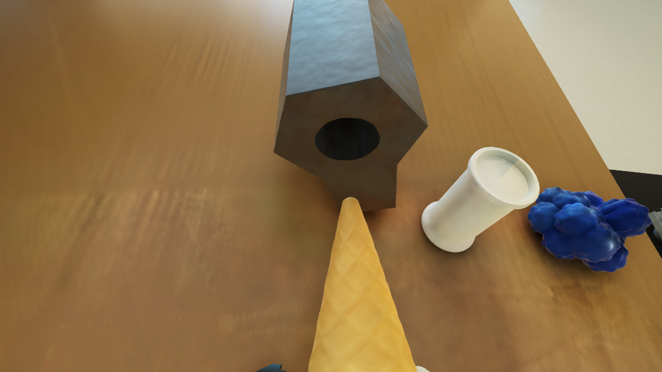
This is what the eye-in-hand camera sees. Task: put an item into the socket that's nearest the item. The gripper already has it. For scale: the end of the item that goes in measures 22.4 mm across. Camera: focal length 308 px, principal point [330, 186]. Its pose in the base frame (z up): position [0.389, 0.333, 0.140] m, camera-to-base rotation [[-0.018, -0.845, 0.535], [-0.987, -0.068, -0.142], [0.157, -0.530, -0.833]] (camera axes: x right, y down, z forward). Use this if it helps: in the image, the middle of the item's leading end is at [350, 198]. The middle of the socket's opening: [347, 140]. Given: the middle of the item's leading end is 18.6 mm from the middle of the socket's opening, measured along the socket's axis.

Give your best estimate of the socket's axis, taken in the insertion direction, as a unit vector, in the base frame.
[1.00, 0.00, 0.00]
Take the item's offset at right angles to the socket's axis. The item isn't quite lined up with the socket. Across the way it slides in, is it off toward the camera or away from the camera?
away
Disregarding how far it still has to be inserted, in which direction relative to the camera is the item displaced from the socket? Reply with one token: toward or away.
away
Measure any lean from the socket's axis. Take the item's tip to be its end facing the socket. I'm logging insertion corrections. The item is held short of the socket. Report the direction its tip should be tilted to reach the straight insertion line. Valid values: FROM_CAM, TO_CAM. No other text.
FROM_CAM
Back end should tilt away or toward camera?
toward
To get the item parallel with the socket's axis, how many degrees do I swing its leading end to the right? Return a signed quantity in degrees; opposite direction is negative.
0
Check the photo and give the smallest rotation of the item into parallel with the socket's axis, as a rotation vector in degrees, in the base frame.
[0, 3, -1]
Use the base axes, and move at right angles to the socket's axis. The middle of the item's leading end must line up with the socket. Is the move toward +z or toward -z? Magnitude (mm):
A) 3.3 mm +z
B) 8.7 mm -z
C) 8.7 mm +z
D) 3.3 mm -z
C
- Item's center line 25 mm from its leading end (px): [354, 270]
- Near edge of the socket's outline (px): [345, 117]
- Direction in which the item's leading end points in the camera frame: [-0.03, -0.88, 0.48]
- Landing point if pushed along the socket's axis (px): [347, 156]
